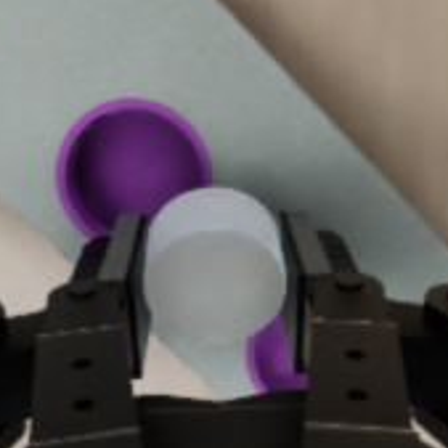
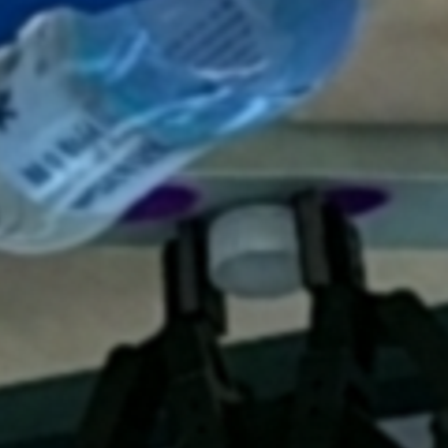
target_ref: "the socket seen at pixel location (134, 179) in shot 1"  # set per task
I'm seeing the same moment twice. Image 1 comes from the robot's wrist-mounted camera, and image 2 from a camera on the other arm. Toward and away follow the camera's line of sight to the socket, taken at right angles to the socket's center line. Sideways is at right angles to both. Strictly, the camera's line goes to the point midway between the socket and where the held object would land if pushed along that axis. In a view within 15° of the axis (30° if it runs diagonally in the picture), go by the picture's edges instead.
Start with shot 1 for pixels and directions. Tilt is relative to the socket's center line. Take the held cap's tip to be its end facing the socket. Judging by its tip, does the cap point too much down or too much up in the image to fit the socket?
up
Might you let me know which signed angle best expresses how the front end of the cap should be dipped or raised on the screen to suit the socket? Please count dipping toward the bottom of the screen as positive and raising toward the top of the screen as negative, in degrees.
+19.0°
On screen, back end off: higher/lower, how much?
Lower, 19.0°
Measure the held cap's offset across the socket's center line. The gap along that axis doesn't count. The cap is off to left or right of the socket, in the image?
Right
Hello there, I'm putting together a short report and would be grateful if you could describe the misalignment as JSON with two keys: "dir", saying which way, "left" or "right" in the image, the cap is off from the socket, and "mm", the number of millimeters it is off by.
{"dir": "right", "mm": 18.6}
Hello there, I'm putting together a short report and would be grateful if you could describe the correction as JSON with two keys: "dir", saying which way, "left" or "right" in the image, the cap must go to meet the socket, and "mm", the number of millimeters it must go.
{"dir": "left", "mm": 18.6}
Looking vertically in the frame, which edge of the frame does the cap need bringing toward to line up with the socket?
The top edge
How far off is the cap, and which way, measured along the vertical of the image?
14.8 mm toward the bottom
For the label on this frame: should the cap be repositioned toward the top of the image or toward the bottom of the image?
Top
